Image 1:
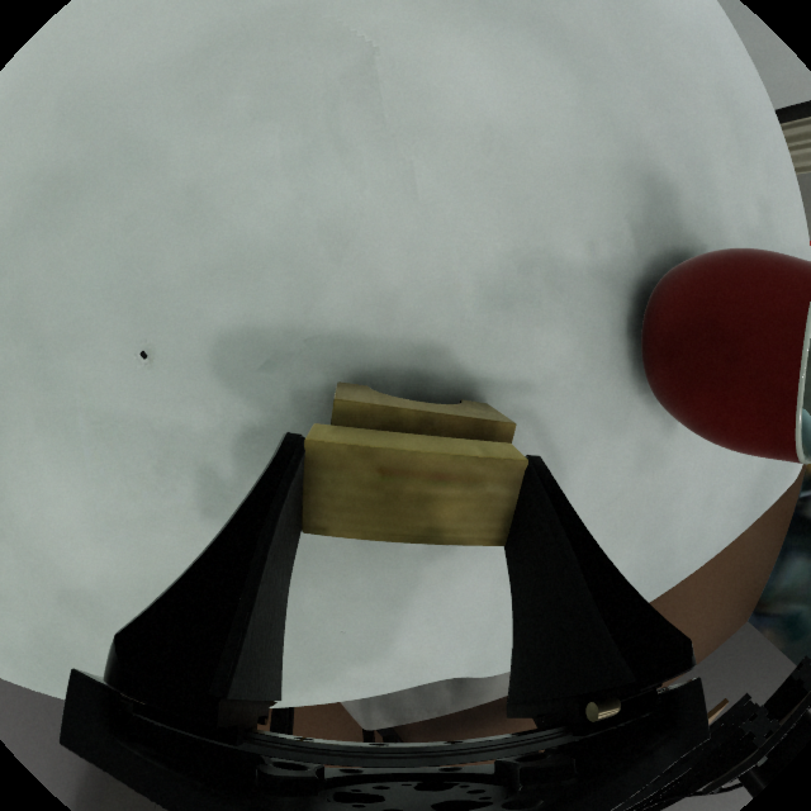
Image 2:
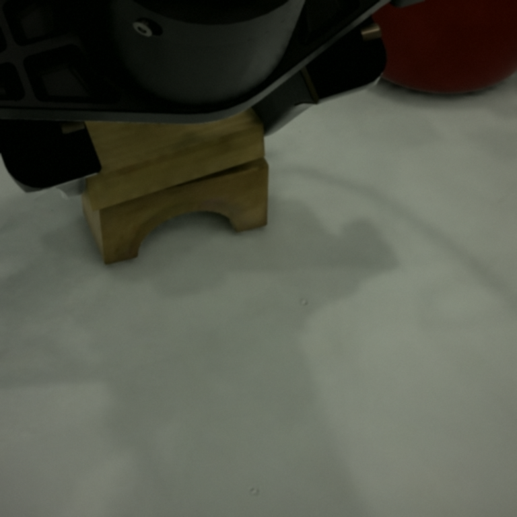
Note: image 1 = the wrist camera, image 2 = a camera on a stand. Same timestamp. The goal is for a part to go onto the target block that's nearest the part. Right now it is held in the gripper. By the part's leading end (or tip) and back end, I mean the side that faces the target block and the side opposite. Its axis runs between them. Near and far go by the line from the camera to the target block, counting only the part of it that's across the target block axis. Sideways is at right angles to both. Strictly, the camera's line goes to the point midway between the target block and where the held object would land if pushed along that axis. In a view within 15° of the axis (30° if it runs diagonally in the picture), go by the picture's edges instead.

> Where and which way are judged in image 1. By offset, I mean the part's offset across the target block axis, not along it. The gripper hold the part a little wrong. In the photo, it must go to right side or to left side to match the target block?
Right side
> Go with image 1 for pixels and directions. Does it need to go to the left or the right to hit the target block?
right
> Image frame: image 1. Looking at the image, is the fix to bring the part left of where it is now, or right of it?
The fix is to bring it right.
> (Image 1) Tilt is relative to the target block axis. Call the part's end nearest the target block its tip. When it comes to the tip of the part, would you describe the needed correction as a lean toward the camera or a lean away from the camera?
Toward
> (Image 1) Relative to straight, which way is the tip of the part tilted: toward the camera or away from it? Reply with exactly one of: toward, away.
away
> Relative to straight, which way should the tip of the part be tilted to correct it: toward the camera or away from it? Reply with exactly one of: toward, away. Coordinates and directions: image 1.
toward
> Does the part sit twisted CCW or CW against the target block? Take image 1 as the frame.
It sits twisted 3° CCW.
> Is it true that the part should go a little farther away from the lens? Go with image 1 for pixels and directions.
No
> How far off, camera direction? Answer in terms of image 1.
2.7 mm too far from the camera.
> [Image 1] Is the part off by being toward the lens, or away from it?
Away from the lens, 2.7 mm.
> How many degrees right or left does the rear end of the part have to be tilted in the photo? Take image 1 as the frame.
3° right.
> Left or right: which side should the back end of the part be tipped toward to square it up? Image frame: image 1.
Right
